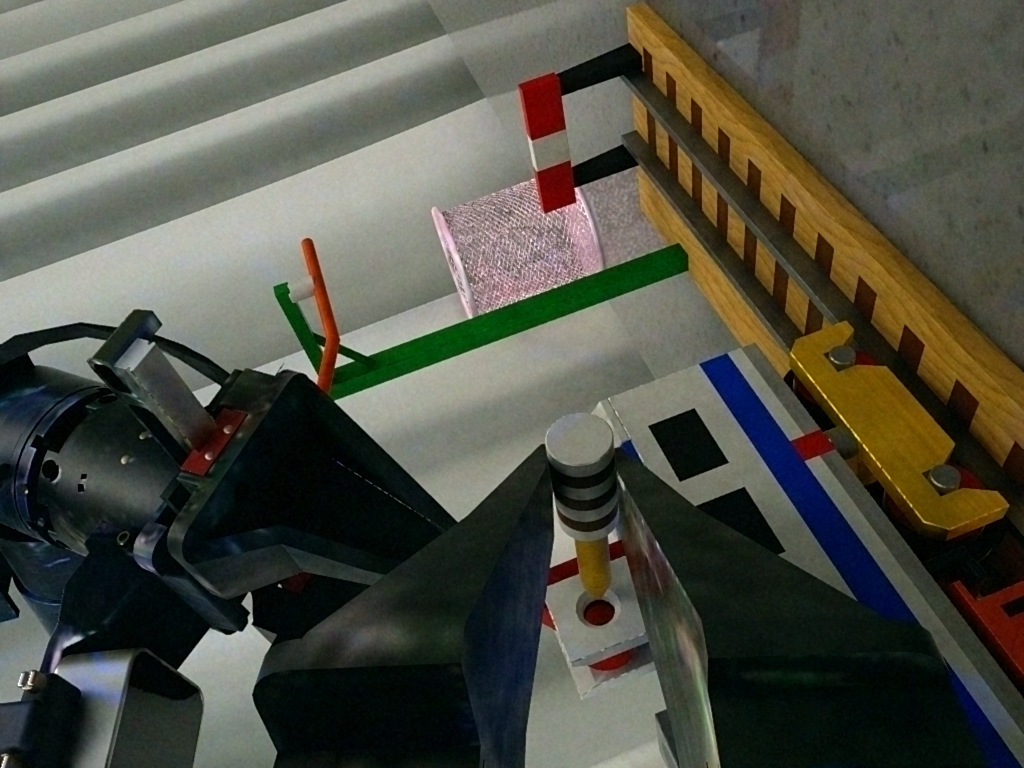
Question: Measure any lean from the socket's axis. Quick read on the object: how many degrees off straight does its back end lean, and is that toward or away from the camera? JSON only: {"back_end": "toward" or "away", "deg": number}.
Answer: {"back_end": "away", "deg": 3.1}

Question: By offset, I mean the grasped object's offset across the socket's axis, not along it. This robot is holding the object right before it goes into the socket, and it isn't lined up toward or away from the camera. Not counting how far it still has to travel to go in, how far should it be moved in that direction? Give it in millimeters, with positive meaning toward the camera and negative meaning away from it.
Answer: +2.6 mm

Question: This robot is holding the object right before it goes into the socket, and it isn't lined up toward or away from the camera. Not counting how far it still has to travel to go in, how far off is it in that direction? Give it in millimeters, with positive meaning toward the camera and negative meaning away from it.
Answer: -2.6 mm

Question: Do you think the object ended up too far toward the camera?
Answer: No

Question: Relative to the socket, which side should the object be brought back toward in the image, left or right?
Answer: Left

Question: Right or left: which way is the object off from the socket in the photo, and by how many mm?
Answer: Right, 0.6 mm

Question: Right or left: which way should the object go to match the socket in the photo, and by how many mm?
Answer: Left, 0.6 mm
